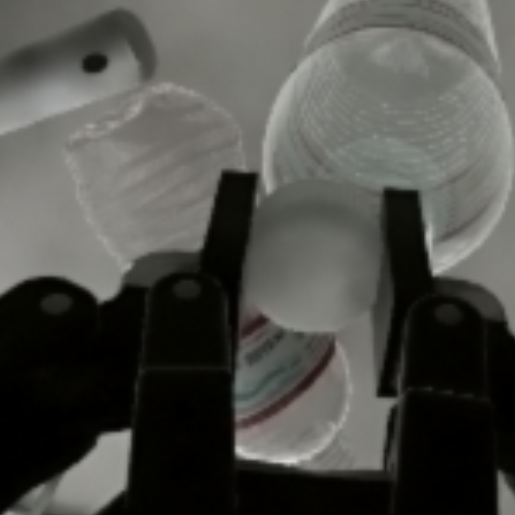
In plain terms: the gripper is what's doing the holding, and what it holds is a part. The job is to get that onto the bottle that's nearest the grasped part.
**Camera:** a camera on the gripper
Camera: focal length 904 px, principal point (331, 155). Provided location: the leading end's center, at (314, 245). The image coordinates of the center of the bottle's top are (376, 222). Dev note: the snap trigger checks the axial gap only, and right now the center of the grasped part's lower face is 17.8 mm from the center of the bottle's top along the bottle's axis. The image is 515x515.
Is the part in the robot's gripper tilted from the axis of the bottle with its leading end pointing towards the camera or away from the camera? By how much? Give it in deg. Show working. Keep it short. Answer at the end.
If it were straight, the part would be seen about 28° from end-on
It's seen about 22° from end-on
Its rear end leans 28 - 22 = 6° towards the camera, so its leading end points away from the camera
So: away, 6 degrees
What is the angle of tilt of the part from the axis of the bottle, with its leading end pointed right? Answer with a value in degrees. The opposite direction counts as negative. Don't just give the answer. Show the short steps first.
Leading end at (314, 245)
10 mm back along its center line: (314, 266)
If it were straight, that would be at (307, 270)
The difference has a component of 5.4 px right
At about 5.4 px/mm, that's 5.4 / 5.4 = 1.0 mm
Its rear end leans asin(1.0 / 10) = 6° that way, so its leading end points left
So: -6
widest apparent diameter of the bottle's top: 134 px
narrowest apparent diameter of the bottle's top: 117 px
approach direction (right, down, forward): [0.11, -0.37, 0.92]
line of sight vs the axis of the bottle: 26 degrees
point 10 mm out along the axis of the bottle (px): (373, 243)
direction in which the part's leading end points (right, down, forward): [-0.01, -0.29, 0.96]
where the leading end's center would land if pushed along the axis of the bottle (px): (325, 207)
